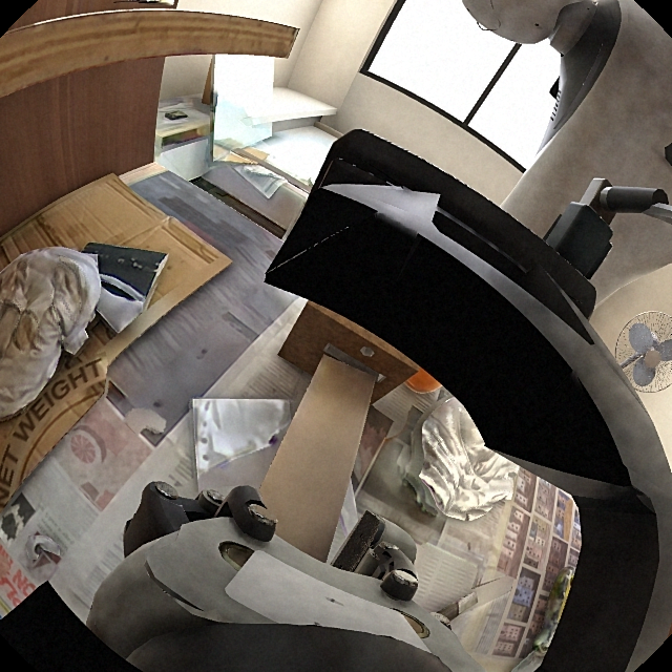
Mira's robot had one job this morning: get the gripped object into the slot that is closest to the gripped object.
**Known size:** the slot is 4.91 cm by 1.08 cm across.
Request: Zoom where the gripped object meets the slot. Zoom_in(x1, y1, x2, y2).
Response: zoom_in(170, 330, 420, 580)
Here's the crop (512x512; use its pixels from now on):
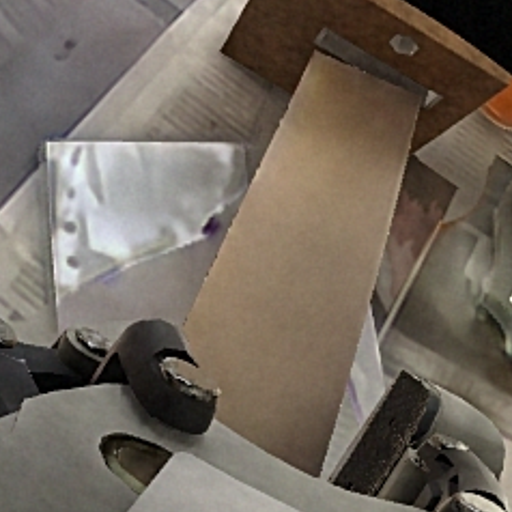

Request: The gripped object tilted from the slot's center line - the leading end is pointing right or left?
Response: Left

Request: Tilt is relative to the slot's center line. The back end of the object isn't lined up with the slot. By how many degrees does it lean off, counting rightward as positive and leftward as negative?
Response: +2°

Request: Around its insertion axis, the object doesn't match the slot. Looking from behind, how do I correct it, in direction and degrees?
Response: Clockwise by 9°

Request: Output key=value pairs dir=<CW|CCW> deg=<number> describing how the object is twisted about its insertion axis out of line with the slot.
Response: dir=CCW deg=9

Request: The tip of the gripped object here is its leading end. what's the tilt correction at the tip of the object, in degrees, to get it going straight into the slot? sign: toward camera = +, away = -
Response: +13°

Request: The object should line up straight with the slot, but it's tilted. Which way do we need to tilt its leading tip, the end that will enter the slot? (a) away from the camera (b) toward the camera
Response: b
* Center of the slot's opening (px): [378, 70]
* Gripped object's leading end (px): [366, 78]
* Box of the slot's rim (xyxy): [317, 30, 438, 106]
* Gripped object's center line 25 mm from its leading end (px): [351, 122]
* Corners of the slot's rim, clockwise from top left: [328, 30], [438, 95], [424, 106], [317, 44]
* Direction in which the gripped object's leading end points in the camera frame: [0.24, -0.54, 0.81]
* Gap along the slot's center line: 3.8 mm
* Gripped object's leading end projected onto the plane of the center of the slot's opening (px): [369, 70]
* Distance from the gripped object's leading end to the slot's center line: 3.8 mm
